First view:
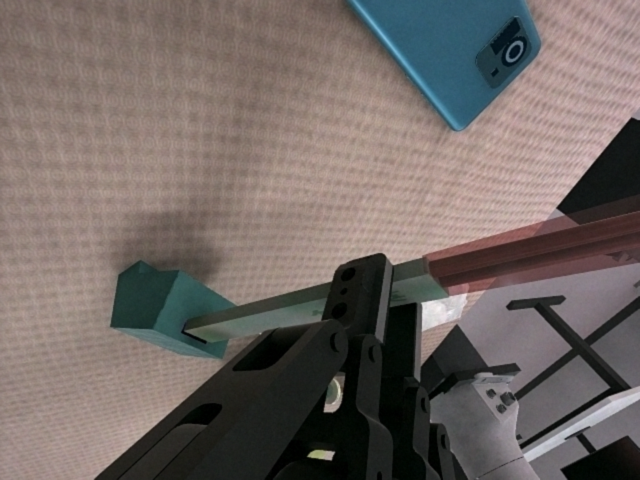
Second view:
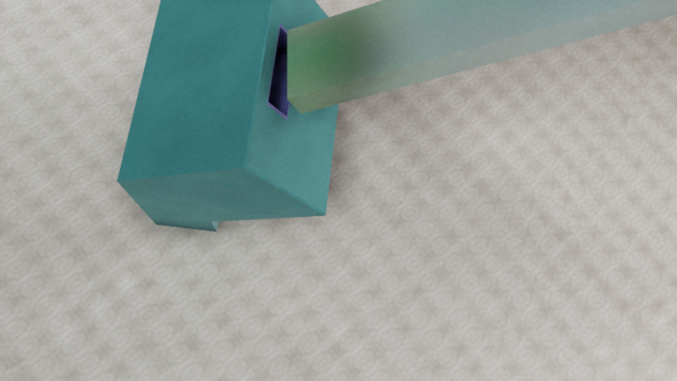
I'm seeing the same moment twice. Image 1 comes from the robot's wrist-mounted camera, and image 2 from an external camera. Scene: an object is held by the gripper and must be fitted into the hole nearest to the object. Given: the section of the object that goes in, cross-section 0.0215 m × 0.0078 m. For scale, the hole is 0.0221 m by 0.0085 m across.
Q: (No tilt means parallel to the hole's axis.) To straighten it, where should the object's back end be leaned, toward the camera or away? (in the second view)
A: It should be leaned toward the camera.
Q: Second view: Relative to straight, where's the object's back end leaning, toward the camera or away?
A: It's leaning away from the camera.
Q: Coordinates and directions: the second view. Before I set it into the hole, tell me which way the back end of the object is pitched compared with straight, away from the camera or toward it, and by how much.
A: Away from the camera by 11°
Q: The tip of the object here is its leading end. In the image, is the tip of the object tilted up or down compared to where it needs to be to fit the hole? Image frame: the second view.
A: down
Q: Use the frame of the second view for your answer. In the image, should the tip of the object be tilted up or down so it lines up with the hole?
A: up
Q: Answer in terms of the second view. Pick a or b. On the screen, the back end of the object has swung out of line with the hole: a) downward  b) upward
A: b
